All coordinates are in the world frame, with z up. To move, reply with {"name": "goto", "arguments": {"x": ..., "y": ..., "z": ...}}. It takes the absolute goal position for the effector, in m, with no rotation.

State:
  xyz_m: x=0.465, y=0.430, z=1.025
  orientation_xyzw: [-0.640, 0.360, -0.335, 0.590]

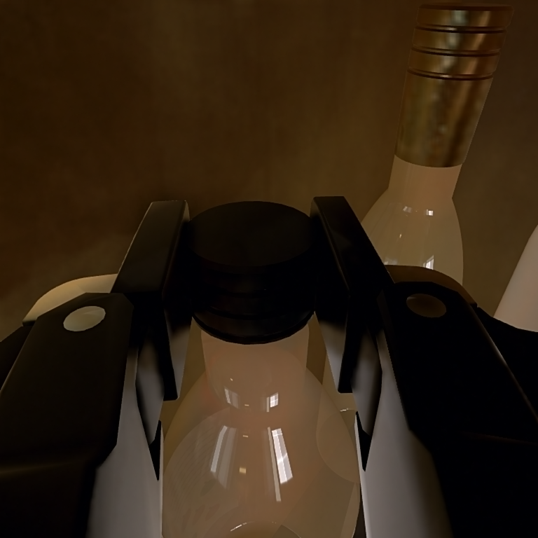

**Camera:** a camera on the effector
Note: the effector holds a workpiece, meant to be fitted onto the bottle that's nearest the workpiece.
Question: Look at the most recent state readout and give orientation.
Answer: [-0.640, 0.360, -0.335, 0.590]

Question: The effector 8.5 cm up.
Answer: {"name": "goto", "arguments": {"x": 0.465, "y": 0.430, "z": 1.110}}
